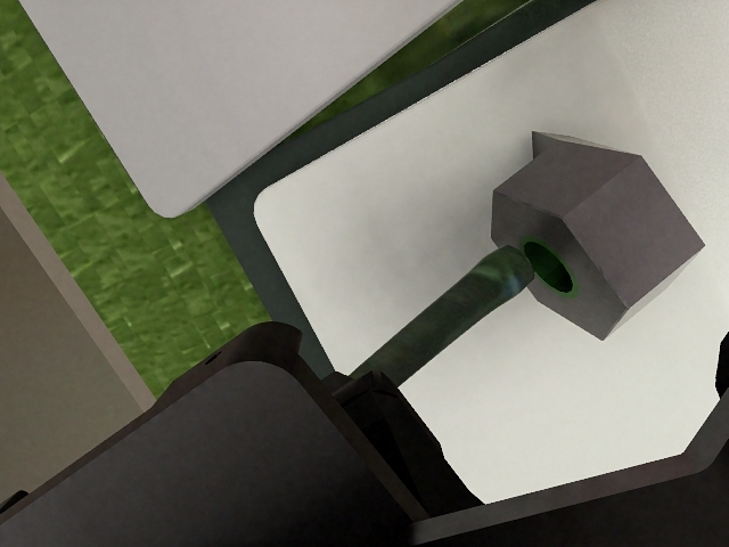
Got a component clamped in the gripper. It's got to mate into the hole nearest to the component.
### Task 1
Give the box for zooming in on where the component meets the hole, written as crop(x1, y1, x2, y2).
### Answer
crop(380, 160, 640, 420)
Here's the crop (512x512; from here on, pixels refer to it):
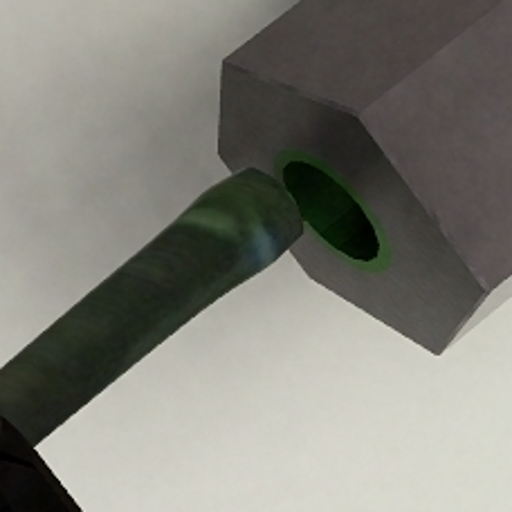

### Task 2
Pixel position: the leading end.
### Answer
[279, 194]

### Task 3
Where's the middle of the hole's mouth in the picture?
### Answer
[329, 211]

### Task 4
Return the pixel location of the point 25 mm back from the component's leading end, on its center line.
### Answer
[169, 282]

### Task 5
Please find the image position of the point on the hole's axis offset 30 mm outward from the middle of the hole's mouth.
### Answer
[194, 318]

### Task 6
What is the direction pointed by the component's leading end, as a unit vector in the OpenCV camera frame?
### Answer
[0.79, -0.61, 0.09]

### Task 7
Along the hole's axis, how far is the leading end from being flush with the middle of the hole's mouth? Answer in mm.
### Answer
4 mm

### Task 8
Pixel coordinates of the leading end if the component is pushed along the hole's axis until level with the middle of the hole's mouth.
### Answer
[295, 181]

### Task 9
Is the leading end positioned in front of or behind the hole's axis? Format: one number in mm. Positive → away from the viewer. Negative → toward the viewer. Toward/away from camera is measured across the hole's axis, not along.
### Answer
2

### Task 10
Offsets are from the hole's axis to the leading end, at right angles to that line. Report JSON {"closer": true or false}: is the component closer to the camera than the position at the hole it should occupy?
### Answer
{"closer": false}

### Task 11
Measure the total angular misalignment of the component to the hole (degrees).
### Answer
1
